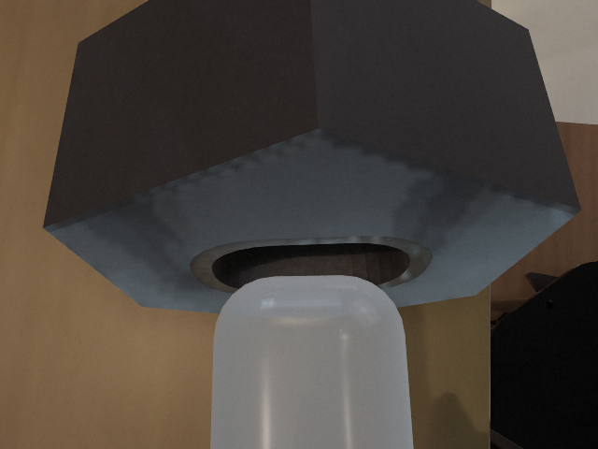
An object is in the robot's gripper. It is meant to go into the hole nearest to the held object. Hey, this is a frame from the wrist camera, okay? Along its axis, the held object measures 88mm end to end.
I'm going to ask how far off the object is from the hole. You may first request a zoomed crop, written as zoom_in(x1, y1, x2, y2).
zoom_in(120, 79, 490, 449)
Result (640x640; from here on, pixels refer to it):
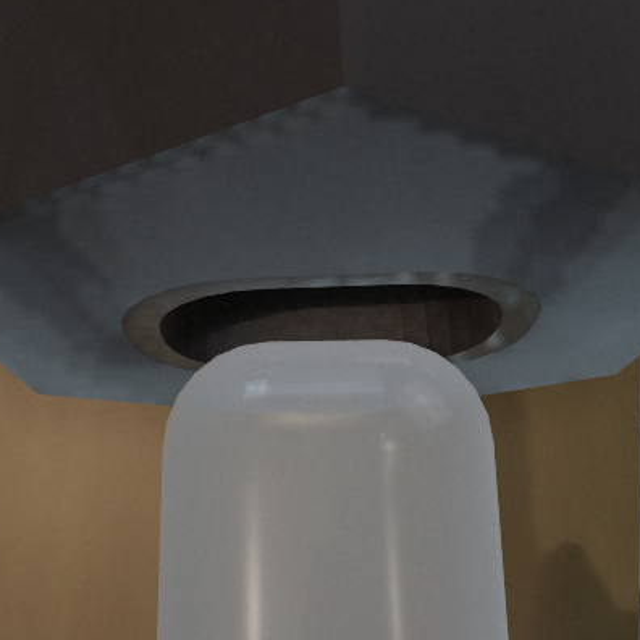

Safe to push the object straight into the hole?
Not yet. Swing the object's tail end 8° closer to the camera, pivoting on its leading end. Move the object 1.9 mm closer to the camera. Then guide it straight in.
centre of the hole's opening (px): (330, 332)
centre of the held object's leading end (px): (325, 344)
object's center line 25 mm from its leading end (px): (330, 589)
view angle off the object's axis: 81°
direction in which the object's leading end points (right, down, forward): [-0.02, -0.96, 0.27]
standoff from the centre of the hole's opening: 0.7 mm
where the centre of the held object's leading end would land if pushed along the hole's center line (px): (324, 338)
